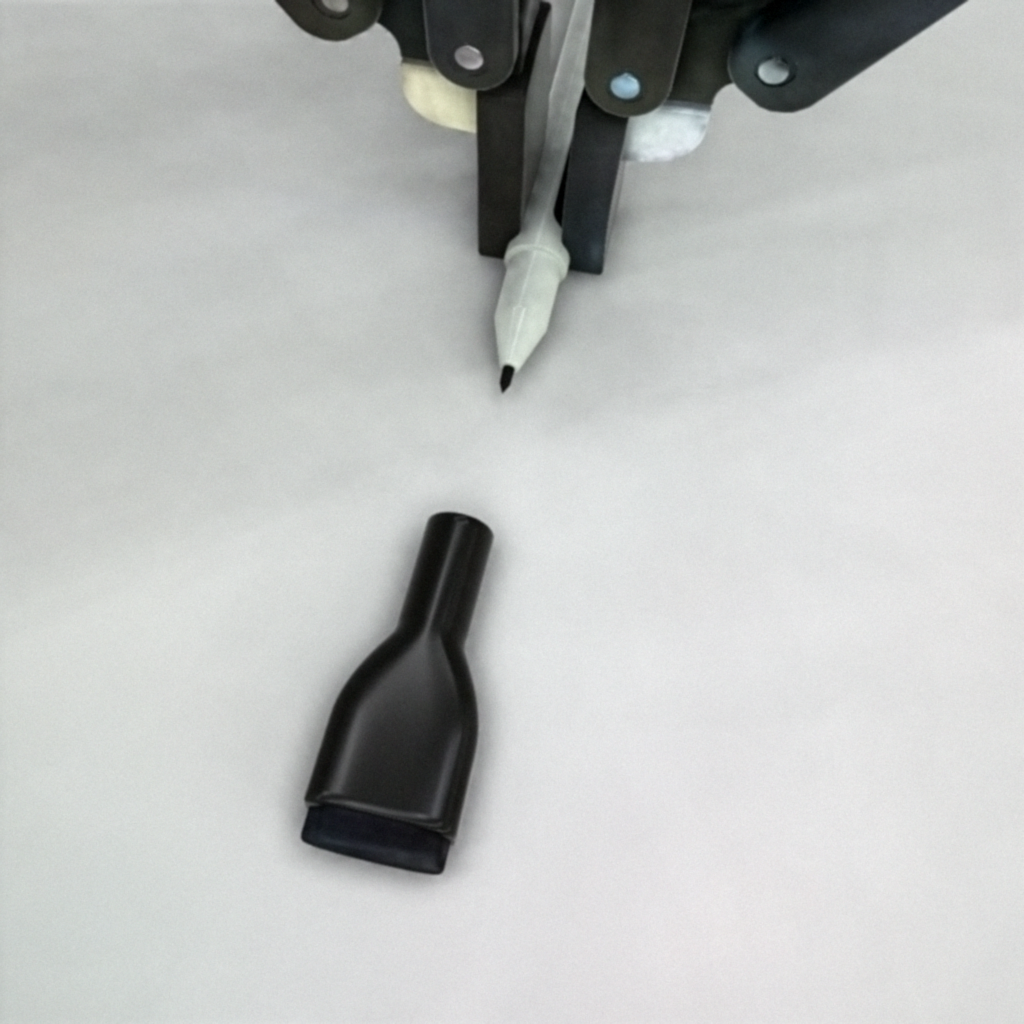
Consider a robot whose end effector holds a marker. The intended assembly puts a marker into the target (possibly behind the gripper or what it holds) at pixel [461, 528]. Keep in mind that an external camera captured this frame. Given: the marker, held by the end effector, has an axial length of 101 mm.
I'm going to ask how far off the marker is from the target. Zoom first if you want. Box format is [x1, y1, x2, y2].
[310, 210, 660, 560]
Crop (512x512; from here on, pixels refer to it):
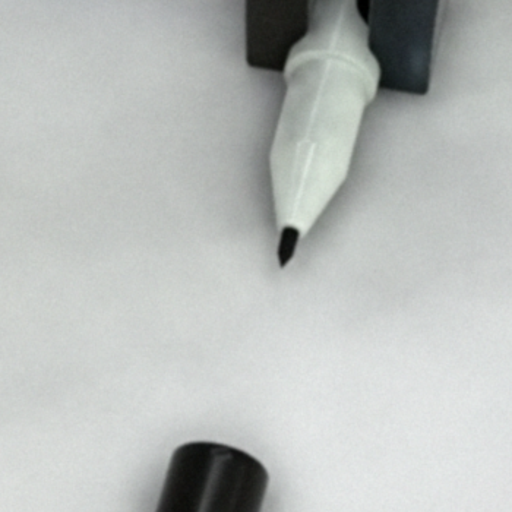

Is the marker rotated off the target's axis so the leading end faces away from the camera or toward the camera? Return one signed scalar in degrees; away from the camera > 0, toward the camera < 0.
0.5

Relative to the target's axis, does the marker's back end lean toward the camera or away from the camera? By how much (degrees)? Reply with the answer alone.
Toward, 0.5 degrees

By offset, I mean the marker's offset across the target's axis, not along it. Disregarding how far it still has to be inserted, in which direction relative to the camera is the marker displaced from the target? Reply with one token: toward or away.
away

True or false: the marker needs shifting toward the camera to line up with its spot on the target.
True
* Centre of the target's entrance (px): (221, 465)

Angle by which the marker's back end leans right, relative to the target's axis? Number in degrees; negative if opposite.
-0.8

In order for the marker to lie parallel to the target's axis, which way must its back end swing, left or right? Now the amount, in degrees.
Right, 0.8 degrees
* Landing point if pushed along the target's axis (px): (224, 474)
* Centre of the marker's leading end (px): (281, 269)
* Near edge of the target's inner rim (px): (226, 446)
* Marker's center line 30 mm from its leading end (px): (337, 54)
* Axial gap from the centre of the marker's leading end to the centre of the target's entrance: 25 mm
